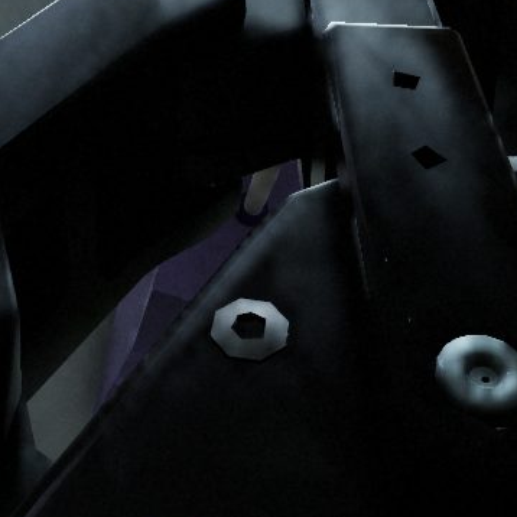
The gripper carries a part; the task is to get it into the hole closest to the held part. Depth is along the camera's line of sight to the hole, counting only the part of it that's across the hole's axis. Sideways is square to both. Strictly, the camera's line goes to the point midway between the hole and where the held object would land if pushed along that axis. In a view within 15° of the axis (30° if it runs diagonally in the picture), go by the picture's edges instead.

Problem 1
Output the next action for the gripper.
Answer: Swing the part's tail end 21° further from the camera, pivoting on its leading end. Move the part 2.0 mm further from the camera. Then guide it straight in.

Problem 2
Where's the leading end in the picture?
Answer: (253,206)

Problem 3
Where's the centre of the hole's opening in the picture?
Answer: (250,209)

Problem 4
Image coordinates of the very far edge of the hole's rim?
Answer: (257,194)

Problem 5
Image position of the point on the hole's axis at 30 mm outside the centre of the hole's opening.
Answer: (273,153)

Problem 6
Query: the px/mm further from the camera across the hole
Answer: 3.0

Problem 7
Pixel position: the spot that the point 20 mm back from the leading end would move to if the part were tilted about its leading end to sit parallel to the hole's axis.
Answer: (268,168)

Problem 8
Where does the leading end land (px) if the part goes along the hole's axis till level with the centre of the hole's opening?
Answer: (249,215)
